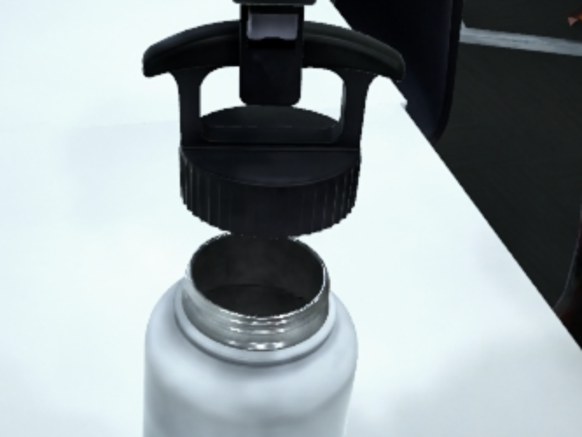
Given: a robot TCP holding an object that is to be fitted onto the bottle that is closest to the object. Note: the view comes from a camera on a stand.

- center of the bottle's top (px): [258, 270]
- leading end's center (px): [268, 193]
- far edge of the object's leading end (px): [272, 153]
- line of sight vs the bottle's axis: 51°
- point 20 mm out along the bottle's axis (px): [261, 231]
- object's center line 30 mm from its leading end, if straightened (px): [274, 127]
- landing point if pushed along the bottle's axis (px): [261, 270]

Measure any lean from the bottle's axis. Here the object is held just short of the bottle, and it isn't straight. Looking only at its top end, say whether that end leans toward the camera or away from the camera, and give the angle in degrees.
Away from the camera, 5°

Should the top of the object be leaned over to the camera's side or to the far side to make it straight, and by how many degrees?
To the camera's side, 5 degrees.

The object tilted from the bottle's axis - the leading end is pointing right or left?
right

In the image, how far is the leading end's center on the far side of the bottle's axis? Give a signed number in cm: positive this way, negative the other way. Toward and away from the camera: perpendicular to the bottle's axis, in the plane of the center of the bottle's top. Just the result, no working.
0.06
